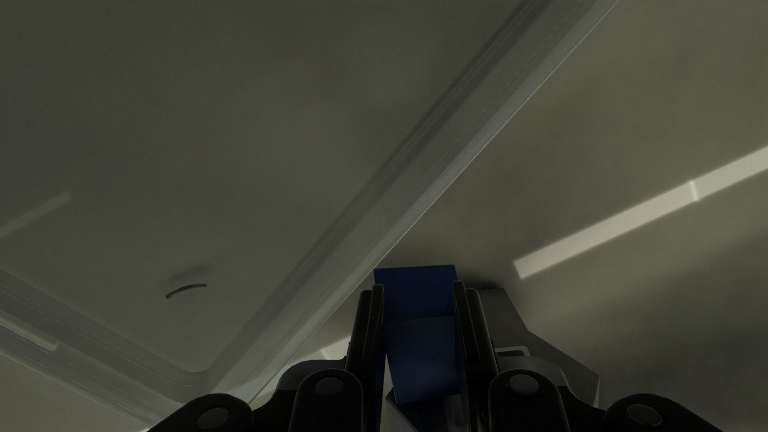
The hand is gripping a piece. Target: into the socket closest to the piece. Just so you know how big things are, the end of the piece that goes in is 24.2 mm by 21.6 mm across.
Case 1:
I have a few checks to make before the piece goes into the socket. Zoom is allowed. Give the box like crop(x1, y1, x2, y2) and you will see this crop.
crop(240, 22, 650, 432)
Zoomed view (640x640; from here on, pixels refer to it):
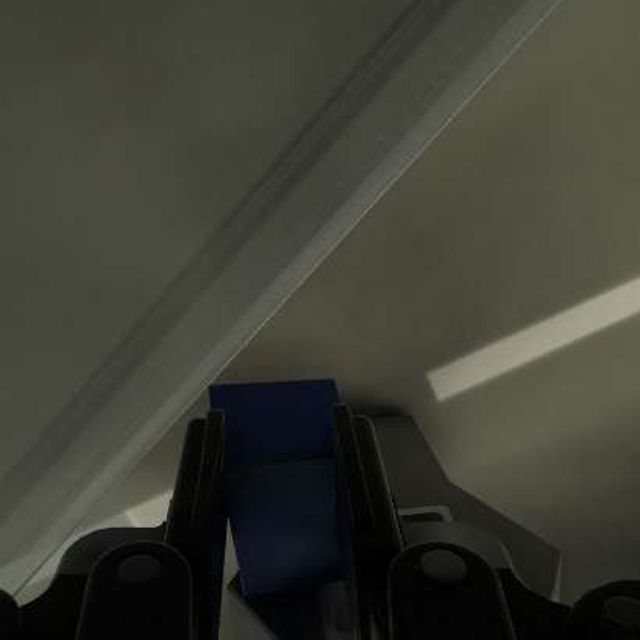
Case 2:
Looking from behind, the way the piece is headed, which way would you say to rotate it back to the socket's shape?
Clockwise.
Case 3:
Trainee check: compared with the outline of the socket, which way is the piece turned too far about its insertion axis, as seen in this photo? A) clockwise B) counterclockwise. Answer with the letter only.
B
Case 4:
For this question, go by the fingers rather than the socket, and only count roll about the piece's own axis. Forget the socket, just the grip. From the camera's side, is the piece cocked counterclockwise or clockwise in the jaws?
counterclockwise
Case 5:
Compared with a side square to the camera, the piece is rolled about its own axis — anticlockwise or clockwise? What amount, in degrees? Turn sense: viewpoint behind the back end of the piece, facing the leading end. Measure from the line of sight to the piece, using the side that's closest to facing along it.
anticlockwise, 6°
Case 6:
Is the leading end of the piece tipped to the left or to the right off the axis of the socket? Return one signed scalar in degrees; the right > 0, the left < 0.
-1
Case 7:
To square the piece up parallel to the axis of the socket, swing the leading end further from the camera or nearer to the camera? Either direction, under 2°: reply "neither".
neither
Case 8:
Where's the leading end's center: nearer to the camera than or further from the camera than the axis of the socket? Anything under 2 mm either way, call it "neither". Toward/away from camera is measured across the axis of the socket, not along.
further
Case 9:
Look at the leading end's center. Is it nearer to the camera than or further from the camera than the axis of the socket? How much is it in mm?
further, 3.8 mm
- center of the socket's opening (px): (392, 566)
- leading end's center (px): (290, 546)
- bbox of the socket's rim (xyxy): [317, 512, 469, 630]
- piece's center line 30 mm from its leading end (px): (277, 406)
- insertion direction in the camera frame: [0.12, 0.91, 0.39]
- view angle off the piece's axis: 49°
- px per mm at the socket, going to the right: 5.6
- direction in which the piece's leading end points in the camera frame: [0.10, 0.92, 0.38]
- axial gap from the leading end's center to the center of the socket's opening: 2.5 mm
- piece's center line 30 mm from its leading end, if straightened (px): (274, 407)
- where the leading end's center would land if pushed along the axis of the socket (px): (291, 556)
